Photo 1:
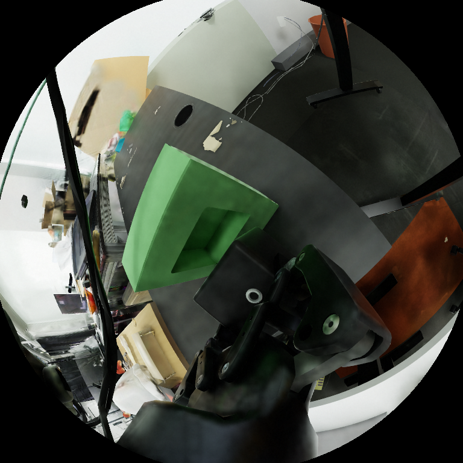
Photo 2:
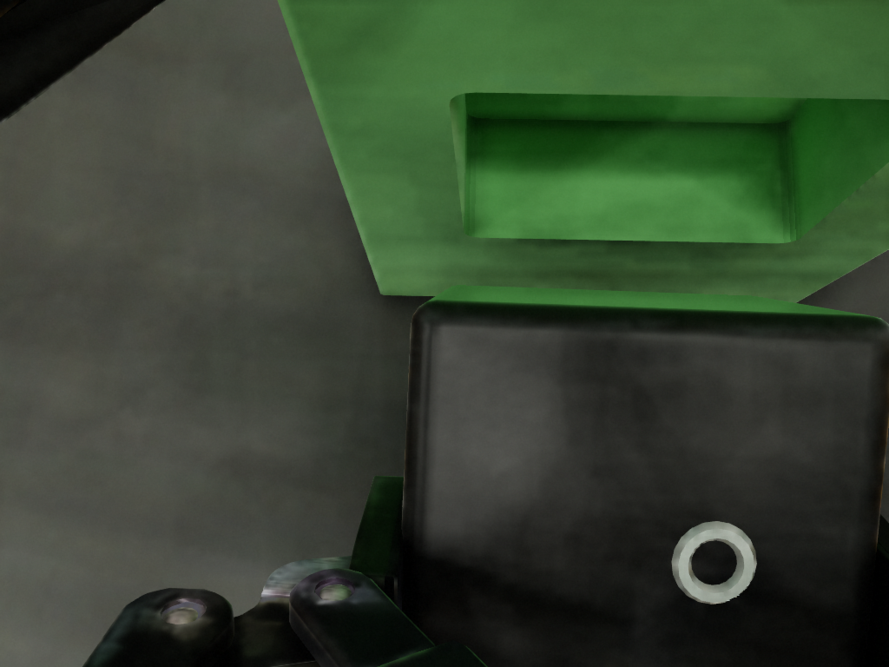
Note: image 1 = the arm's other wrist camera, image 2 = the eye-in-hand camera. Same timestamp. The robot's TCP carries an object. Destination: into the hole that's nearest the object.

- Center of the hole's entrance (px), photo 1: (213, 242)
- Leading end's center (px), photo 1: (226, 259)
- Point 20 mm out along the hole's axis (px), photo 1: (226, 255)
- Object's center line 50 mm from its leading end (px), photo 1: (266, 291)
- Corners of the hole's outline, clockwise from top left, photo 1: (207, 203), (251, 214), (217, 264), (170, 273)
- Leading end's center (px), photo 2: (624, 297)
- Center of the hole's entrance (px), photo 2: (657, 184)
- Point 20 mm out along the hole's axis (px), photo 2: (660, 287)
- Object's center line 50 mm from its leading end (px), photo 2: (610, 554)
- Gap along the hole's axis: 21 mm
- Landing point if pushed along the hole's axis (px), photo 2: (622, 192)
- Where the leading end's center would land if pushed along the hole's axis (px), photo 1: (213, 246)

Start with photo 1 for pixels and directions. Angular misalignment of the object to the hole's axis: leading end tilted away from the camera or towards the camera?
Towards

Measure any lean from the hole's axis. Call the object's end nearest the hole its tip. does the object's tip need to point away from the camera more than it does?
yes

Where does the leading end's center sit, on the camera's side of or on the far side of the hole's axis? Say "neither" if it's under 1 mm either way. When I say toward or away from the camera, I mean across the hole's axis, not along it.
Far side

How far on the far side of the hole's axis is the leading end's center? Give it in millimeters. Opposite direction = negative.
7

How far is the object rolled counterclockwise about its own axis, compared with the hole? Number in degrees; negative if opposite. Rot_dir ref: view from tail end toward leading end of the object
0

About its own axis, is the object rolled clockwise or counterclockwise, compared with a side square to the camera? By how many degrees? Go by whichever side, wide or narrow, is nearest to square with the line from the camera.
Counterclockwise, 28 degrees

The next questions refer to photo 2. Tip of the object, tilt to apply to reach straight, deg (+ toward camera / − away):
-16°

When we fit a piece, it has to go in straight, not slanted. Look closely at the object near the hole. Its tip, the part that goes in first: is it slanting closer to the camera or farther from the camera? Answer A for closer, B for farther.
A
